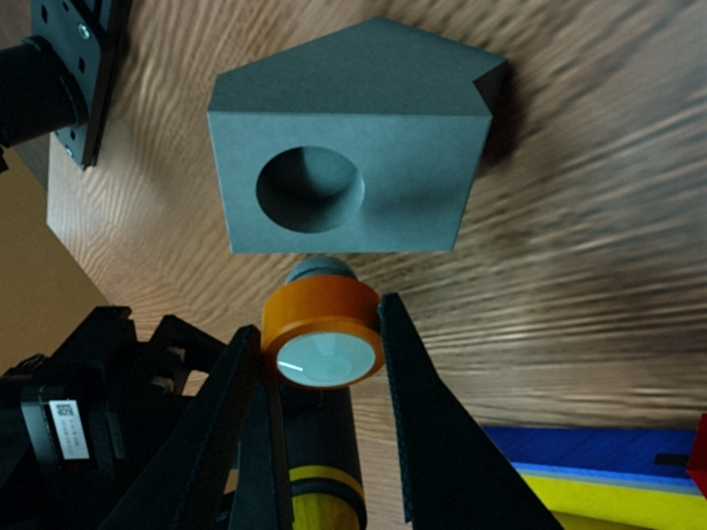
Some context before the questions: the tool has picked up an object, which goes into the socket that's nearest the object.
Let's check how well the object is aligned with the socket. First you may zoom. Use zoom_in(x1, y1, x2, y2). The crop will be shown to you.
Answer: zoom_in(110, 50, 470, 410)
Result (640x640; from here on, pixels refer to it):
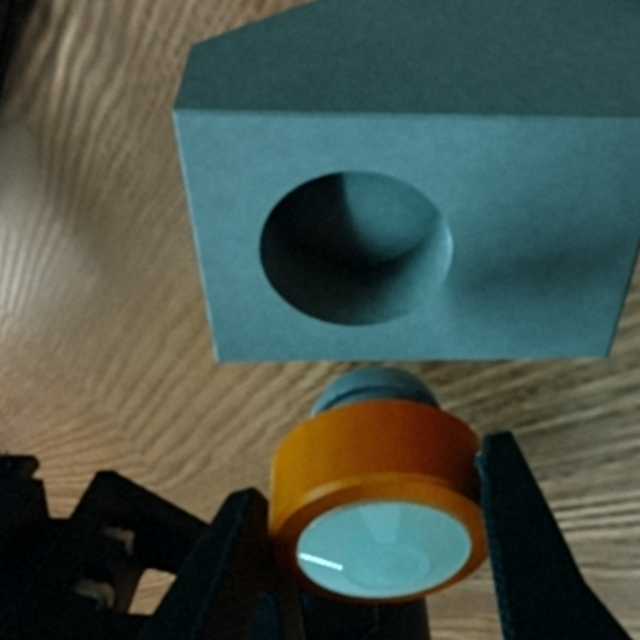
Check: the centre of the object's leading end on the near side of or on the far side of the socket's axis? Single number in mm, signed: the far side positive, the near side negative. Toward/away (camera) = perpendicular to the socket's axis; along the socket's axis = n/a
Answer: +10
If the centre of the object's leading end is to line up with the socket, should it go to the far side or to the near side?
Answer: near side
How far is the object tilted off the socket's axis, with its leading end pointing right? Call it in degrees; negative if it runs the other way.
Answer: -1
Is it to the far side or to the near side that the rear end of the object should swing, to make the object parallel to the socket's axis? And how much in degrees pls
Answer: 0 degrees
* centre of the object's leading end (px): (376, 404)
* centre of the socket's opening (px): (356, 255)
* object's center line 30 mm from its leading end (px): (386, 567)
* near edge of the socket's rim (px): (352, 170)
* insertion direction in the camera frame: [-0.08, -0.71, 0.69]
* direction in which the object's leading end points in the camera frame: [-0.09, -0.72, 0.69]
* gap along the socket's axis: 26 mm
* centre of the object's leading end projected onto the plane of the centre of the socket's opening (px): (371, 299)
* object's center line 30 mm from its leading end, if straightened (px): (384, 566)
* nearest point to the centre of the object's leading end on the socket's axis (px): (359, 359)
